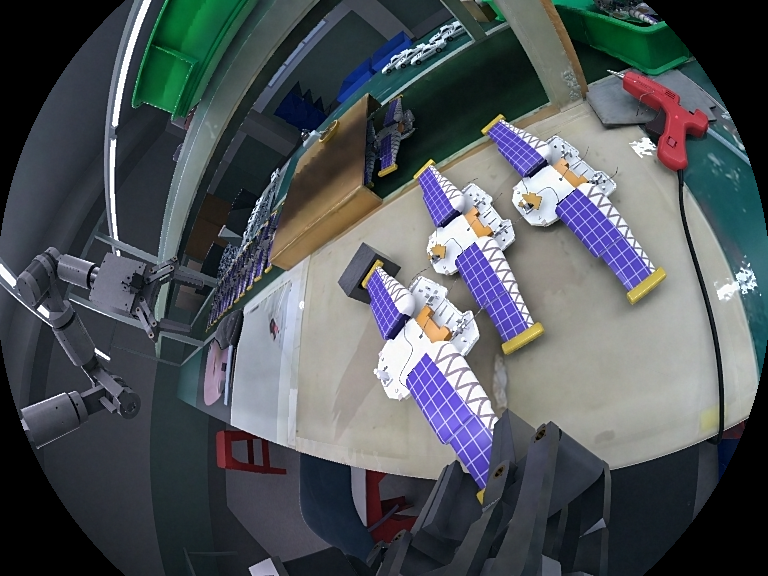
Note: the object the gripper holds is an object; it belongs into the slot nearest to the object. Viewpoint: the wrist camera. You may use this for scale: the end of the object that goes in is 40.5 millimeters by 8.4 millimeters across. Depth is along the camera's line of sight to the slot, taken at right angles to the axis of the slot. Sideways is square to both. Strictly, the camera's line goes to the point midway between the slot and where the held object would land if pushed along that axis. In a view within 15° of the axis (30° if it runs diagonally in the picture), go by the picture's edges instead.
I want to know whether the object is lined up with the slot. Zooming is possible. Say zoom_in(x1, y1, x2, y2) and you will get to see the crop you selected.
zoom_in(350, 240, 450, 340)
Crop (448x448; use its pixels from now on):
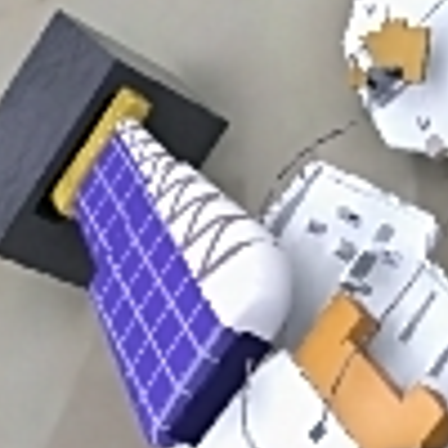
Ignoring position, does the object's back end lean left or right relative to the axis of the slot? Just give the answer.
left
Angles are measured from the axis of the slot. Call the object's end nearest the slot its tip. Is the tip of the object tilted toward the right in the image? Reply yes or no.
yes
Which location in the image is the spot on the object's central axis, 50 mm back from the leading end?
(142, 218)
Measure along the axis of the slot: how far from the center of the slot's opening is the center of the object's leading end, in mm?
1.8 mm
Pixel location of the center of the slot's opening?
(83, 160)
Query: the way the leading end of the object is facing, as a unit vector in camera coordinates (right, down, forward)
[-0.29, -0.43, 0.86]
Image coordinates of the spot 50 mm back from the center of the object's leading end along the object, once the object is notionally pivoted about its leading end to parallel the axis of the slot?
(178, 231)
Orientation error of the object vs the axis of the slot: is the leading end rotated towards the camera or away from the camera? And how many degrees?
away, 12.4 deg
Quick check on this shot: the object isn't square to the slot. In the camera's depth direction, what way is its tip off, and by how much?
Away from the camera, 12.4°
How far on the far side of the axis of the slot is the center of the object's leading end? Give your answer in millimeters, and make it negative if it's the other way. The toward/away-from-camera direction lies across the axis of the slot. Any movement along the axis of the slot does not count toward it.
-2.1
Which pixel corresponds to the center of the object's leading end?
(95, 146)
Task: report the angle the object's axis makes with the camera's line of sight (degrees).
26.6 deg
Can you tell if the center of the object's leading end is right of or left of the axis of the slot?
right
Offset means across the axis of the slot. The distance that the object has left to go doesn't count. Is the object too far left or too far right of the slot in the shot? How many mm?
Right, 5.4 mm
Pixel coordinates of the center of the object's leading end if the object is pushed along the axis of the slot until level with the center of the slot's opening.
(93, 144)
